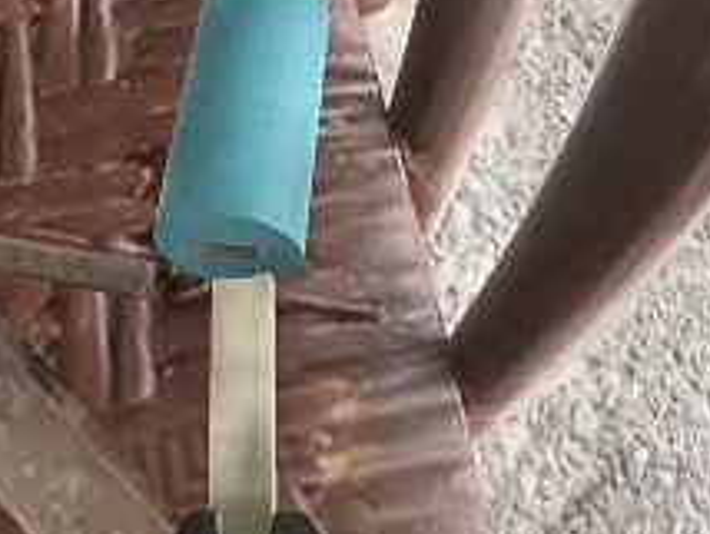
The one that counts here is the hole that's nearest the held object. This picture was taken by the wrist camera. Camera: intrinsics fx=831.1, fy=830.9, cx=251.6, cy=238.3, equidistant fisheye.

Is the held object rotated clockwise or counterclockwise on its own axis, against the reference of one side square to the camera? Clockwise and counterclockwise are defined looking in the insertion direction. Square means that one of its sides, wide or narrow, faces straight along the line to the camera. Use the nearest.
counterclockwise
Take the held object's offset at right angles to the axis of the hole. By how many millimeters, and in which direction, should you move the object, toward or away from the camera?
2.1 mm toward the camera
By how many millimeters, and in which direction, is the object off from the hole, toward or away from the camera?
2.1 mm away from the camera
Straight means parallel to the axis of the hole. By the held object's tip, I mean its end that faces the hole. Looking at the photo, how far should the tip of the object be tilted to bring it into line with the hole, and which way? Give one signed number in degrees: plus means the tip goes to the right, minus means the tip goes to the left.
7.4°
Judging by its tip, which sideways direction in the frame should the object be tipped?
Right
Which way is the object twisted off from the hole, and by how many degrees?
Counterclockwise, 13.5°
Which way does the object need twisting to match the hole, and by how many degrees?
Clockwise, 13.5°
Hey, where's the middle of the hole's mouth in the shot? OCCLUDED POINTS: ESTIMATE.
x=227, y=249
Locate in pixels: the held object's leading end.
x=243, y=279
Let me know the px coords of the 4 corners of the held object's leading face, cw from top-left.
x=212, y=278, x=269, y=272, x=273, y=280, x=218, y=286
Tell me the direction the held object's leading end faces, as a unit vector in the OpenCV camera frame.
[0.00, -0.90, 0.45]
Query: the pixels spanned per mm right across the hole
7.3
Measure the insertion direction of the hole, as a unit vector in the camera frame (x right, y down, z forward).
[0.13, -0.88, 0.45]
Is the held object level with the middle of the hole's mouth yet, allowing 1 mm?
no
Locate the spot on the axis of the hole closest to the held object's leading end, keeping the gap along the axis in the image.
x=224, y=270
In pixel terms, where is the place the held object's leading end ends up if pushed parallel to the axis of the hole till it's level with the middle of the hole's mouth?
x=246, y=259
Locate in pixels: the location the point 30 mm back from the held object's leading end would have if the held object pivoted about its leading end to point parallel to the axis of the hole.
x=211, y=494
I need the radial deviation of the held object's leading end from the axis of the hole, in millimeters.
3.5 mm
